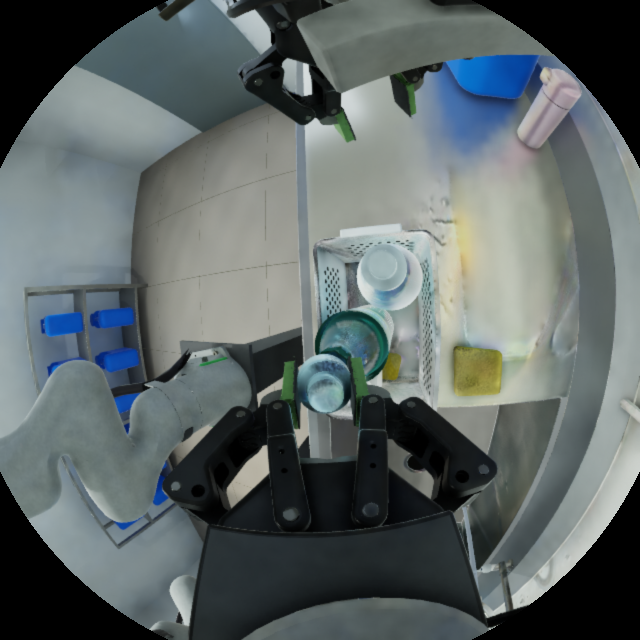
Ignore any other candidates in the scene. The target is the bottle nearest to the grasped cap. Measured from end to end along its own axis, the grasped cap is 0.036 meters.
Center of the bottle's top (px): (331, 367)
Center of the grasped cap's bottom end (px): (323, 379)
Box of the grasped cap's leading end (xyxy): [297, 353, 349, 403]
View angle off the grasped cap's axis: 15 degrees
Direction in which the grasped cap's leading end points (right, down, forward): [-0.01, -0.01, 1.00]
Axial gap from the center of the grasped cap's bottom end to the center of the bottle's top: 28.8 mm
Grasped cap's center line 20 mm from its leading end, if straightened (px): (313, 390)
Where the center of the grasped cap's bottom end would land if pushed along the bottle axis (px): (335, 367)

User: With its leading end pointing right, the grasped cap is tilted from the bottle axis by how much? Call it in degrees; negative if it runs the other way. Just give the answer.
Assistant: -20

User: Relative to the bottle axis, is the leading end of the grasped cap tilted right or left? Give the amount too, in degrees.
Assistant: 20 degrees left

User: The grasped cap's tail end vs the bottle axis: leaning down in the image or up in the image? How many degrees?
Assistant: 5 degrees up

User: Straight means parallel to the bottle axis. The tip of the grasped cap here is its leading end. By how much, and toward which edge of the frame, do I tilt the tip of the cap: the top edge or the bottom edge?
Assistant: 5° toward the top edge
